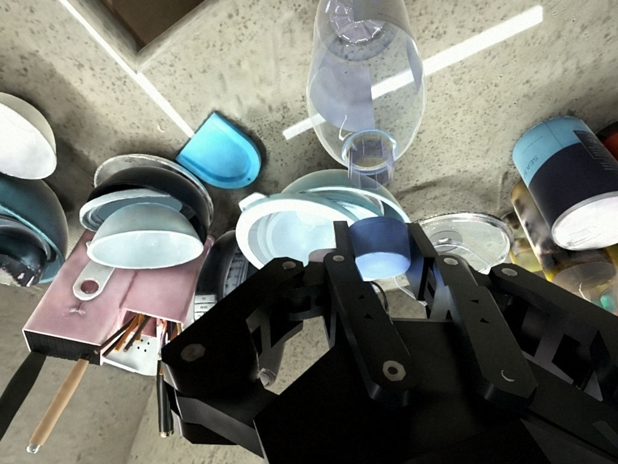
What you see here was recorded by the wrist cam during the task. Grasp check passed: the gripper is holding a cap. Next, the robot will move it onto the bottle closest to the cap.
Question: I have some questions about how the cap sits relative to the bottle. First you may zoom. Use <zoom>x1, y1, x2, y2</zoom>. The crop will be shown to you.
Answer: <zoom>270, 100, 440, 270</zoom>
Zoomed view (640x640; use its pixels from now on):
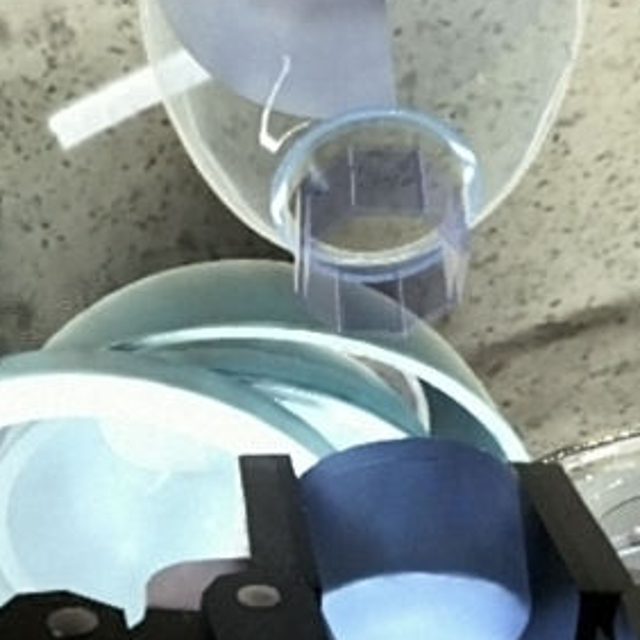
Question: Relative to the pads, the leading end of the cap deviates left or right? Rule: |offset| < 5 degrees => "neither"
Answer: neither
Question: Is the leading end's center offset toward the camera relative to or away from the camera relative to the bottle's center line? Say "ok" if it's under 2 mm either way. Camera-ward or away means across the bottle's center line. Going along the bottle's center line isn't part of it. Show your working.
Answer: Leading end at (400, 500), bottle at (380, 276)
Gap along the axis ≈ 29.4 mm
Pushed straight on, it lands at (387, 347)
Its miss has a component of 71.0 px away from the camera
Scale that way ≈ 5.28 px/mm
Offset = 71.0 / 5.28 = 13.4 mm
=> away
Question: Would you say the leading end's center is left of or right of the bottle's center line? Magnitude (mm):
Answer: 0.2 mm right
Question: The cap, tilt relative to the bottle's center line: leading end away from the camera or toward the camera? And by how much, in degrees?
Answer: 9 degrees toward
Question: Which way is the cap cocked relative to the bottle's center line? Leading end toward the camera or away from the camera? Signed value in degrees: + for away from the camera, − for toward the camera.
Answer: -9
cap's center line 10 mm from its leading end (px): (405, 567)
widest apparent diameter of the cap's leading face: 232 px
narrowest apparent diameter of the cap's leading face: 119 px
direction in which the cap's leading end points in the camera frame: [0.04, -0.85, 0.53]
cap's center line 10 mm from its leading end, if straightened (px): (404, 561)
